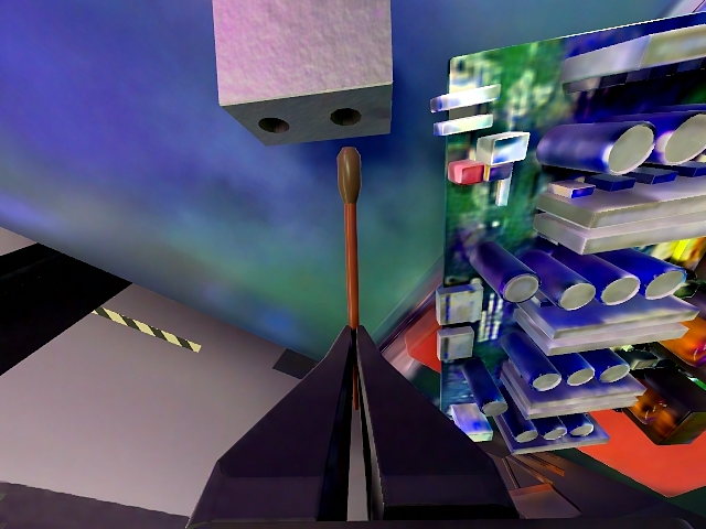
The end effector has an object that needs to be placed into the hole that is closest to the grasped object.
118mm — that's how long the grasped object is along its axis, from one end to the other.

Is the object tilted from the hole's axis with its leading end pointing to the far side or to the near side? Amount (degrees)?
near side, 12 degrees
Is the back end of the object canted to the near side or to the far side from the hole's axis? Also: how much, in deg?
far side, 12 degrees
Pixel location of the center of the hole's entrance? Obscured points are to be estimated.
[345, 117]
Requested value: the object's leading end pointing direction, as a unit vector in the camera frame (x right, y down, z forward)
[-0.03, -0.97, -0.25]
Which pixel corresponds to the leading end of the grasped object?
[348, 148]
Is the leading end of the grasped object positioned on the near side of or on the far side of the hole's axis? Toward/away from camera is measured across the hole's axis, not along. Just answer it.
near side
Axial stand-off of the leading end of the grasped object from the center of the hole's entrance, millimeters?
12.4 mm
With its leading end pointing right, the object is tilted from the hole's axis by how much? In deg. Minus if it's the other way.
+1
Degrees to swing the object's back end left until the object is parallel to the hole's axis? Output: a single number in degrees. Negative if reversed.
-1
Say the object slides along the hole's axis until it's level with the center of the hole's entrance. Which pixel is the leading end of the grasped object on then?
[347, 113]
